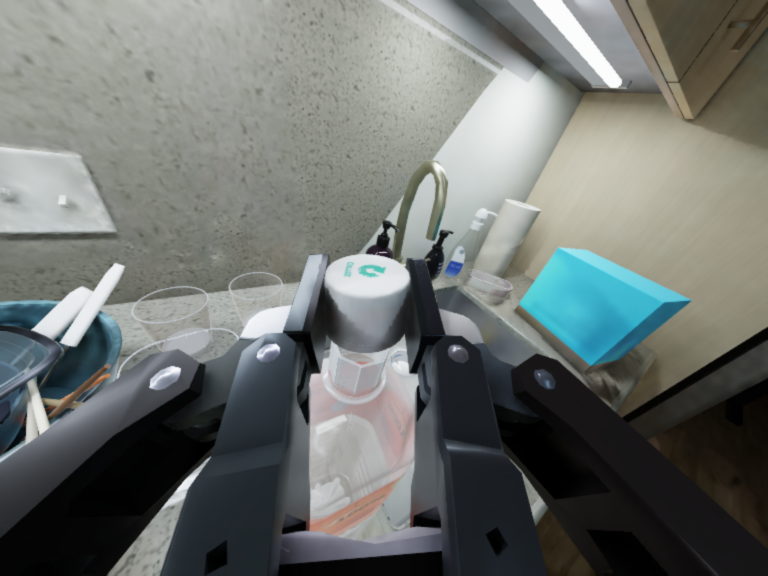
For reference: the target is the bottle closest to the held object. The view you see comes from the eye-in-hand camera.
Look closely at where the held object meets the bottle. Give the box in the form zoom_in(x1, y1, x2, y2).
zoom_in(250, 260, 420, 430)
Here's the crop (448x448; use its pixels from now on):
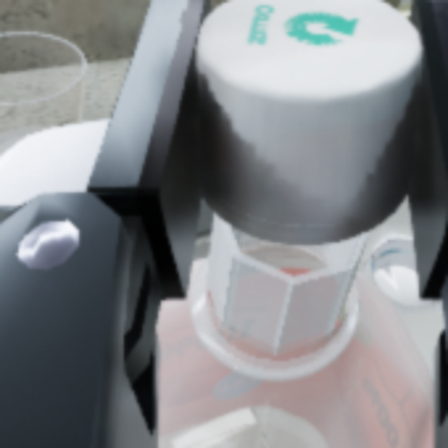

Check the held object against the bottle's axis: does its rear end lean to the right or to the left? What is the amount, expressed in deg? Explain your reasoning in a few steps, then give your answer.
Lower end at (306, 163)
20 mm back along its center line: (311, 52)
If it were straight, that would be at (331, 55)
The difference has a component of 19.9 px to the left
At about 7.42 px/mm, that's 19.9 / 7.42 = 2.7 mm
Its rear end leans asin(2.7 / 20) = 8° that way, so its lower end points to the right
Answer: Left, 8°

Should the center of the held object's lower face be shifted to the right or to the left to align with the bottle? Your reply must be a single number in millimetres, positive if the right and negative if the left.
+0.4

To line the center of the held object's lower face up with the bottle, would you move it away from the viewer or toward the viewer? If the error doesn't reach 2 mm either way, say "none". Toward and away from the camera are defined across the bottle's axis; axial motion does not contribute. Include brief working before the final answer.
Lower end at (306, 163), bottle at (296, 216)
Gap along the axis ≈ 15.8 mm
Pushed straight on, it lands at (290, 231)
Its miss has a component of 15.3 px toward the viewer
Scale that way ≈ 4.55 px/mm
Offset = 15.3 / 4.55 = 3.4 mm
Answer: Away

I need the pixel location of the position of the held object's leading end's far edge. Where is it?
(321, 100)

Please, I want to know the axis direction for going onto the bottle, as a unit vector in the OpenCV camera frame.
[-0.21, 0.81, 0.55]

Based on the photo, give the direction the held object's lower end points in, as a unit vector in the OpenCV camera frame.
[-0.08, 0.83, 0.56]

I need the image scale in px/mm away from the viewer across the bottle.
4.4

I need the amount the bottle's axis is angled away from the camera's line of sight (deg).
42°

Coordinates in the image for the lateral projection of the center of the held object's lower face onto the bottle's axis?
(312, 149)
